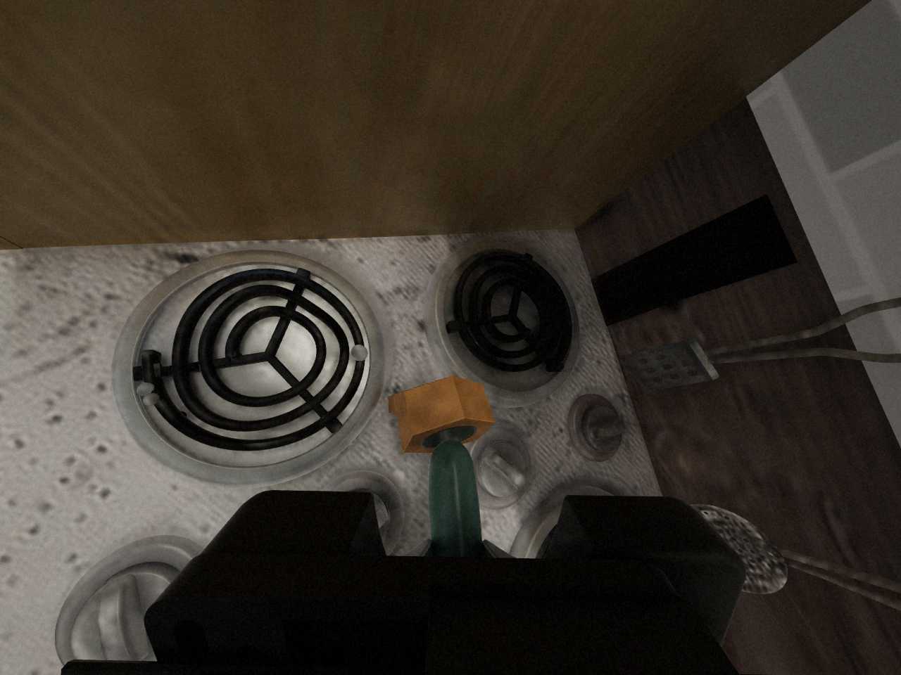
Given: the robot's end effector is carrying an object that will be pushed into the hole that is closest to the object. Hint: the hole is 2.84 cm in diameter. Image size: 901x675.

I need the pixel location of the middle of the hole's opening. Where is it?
(448, 437)
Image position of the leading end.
(449, 439)
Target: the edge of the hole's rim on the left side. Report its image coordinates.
(422, 445)
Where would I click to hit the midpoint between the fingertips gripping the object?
(455, 548)
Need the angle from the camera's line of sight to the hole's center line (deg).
74.6°
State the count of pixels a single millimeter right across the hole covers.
1.9
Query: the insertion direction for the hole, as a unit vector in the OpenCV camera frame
[-0.25, -0.80, 0.54]
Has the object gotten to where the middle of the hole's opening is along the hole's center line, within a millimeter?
yes
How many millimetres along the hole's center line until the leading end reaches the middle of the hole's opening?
0.9 mm
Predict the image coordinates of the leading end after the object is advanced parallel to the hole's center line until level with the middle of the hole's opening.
(448, 437)
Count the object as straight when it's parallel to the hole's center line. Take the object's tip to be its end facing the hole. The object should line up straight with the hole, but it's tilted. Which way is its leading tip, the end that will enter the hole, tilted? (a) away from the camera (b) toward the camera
b
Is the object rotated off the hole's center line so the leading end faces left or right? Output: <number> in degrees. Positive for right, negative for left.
10.3
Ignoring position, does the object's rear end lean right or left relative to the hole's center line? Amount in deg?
left, 10.3°
